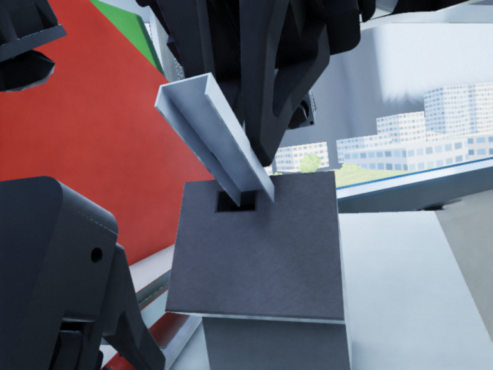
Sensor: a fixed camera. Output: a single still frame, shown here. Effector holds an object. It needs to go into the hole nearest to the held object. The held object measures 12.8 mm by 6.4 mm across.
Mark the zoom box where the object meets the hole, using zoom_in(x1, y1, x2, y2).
zoom_in(180, 110, 330, 260)
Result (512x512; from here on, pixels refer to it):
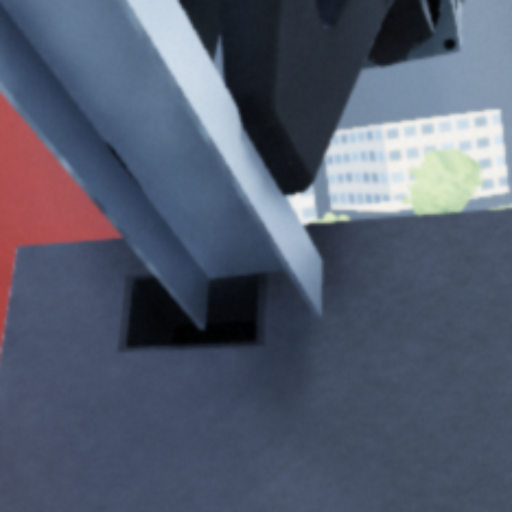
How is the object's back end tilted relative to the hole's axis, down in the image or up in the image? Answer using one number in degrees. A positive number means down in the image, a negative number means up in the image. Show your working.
Leading end at (260, 295)
30 mm back along its center line: (142, 123)
If it were straight, that would be at (162, 146)
The difference has a component of 27.3 px up in the image
At about 10.9 px/mm, that's 27.3 / 10.9 = 2.5 mm
Its back end leans asin(2.5 / 30) = 5° that way, so its leading end points down in the image
=> -5
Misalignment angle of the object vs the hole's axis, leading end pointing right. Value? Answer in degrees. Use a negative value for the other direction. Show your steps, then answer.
Leading end at (260, 295)
30 mm back along its center line: (142, 123)
If it were straight, that would be at (162, 146)
The difference has a component of 21.9 px left
At about 12.18 px/mm, that's 21.9 / 12.18 = 1.8 mm
Its back end leans asin(1.8 / 30) = 3° that way, so its leading end points right
=> 3
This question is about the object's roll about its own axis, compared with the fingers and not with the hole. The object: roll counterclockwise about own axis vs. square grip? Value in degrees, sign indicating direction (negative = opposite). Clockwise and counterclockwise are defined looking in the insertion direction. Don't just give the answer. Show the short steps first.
Across its leading end, its midline runs from (202, 301) to (321, 288)
Square in the fingers, that would run from (202, 301) to (321, 288)
So it's rolled about 0°
=> 0
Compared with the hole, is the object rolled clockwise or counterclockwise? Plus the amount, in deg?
Counterclockwise, 1 degree
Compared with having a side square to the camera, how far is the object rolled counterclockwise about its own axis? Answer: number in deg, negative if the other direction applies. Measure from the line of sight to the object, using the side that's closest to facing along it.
-33
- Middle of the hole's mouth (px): (192, 309)
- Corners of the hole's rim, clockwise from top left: (133, 279), (259, 271), (255, 341), (126, 347)
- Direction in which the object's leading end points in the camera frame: [0.34, 0.48, 0.81]
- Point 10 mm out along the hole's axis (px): (160, 271)
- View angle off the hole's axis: 29 degrees
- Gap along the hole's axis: 2.9 mm
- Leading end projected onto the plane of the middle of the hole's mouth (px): (268, 305)
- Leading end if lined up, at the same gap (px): (183, 299)
